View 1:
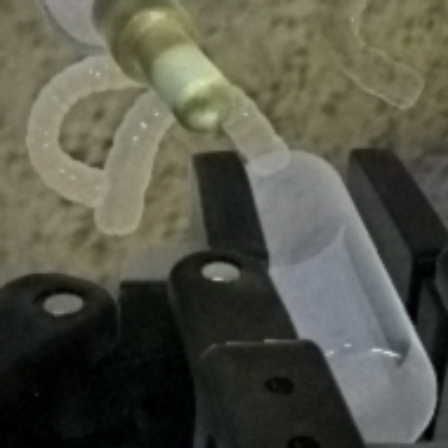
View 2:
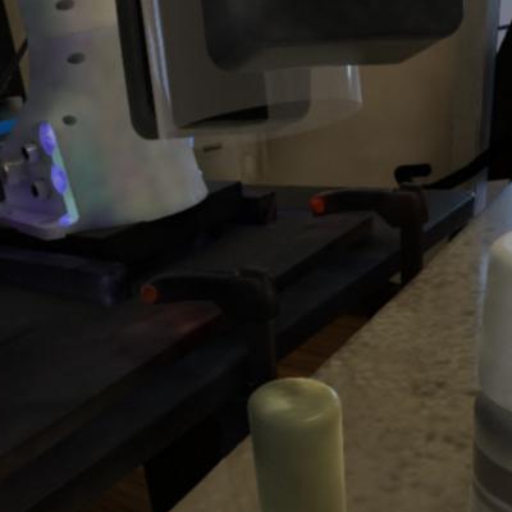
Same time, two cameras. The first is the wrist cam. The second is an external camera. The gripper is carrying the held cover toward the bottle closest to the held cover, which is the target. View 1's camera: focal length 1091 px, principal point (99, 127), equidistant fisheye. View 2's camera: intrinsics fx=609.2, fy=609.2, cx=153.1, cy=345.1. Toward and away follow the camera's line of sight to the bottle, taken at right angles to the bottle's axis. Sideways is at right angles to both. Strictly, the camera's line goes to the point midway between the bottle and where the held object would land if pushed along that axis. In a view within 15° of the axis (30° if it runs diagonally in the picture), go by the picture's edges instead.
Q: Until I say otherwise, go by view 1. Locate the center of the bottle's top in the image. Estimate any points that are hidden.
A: (207, 107)
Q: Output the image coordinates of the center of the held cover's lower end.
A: (283, 209)
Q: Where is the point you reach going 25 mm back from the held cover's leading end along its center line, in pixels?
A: (313, 286)
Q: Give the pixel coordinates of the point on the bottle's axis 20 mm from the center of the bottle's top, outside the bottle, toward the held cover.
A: (249, 158)
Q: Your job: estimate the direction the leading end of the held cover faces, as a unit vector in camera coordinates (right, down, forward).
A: [-0.02, -0.37, 0.93]
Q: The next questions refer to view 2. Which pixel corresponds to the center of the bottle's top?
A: (292, 397)
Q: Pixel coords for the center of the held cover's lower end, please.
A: (257, 127)
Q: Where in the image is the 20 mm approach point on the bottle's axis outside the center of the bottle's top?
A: (281, 251)
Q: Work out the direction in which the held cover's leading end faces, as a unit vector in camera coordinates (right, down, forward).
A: [0.13, 0.98, 0.16]
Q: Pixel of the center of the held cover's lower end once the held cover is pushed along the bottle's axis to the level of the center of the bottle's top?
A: (281, 401)
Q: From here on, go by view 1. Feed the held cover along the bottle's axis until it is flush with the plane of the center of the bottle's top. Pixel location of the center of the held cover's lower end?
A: (207, 115)
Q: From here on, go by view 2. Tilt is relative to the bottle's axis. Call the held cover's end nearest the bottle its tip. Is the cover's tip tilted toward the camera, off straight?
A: Yes.
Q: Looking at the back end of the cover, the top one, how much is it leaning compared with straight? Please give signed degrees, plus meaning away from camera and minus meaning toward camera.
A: +16°
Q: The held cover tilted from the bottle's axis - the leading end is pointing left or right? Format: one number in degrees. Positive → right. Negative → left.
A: 1
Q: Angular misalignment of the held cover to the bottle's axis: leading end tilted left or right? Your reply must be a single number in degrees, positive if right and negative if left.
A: 1
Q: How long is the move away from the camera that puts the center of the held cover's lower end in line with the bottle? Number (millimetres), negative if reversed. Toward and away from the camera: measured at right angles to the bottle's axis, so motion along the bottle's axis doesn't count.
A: 0.9
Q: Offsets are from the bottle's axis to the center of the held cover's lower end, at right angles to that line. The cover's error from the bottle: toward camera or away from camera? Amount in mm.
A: Toward camera, 0.9 mm.
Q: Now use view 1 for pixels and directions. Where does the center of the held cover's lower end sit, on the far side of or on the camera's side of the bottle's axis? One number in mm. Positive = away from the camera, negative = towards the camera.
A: 1.5
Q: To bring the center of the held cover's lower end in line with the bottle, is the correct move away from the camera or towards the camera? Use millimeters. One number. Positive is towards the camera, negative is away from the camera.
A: 1.5
